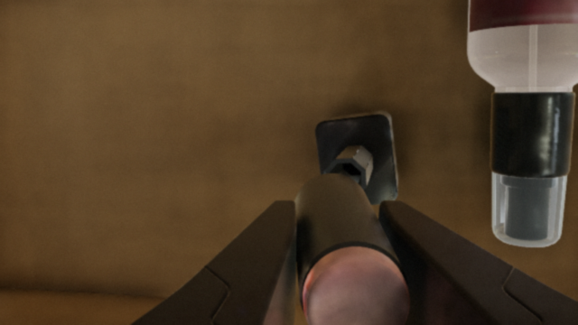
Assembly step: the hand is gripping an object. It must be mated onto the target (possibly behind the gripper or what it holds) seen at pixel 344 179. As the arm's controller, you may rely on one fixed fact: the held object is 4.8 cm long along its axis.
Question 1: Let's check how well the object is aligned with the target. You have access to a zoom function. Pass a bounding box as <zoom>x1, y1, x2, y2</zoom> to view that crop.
<zoom>220, 110, 420, 310</zoom>
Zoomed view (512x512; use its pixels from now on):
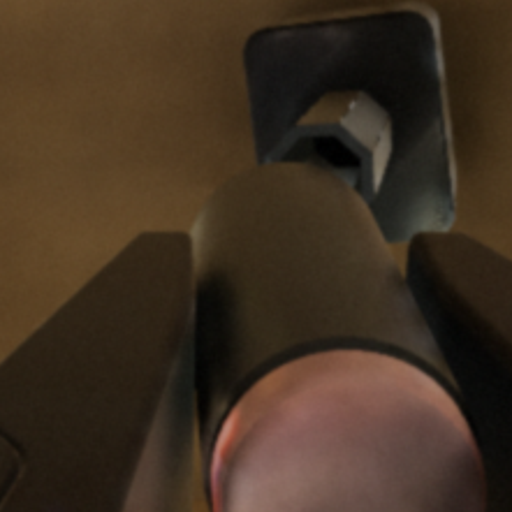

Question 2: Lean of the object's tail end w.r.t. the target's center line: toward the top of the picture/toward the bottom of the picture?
down

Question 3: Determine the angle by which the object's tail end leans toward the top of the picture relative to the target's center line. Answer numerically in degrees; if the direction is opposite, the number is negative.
-4.8

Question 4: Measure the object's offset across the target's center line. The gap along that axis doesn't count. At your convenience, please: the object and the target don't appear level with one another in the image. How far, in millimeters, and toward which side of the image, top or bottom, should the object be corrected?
Toward the top, 1.5 mm

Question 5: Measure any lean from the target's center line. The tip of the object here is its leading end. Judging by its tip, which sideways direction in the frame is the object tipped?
Left

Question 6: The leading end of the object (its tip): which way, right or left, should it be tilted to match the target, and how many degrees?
Right, 11.5°
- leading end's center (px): [283, 257]
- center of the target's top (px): [319, 177]
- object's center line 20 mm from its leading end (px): [305, 336]
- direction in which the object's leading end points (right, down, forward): [-0.01, -0.21, 0.98]
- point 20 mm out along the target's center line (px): [299, 208]
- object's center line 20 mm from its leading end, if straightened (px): [251, 313]
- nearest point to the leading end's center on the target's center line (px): [279, 240]
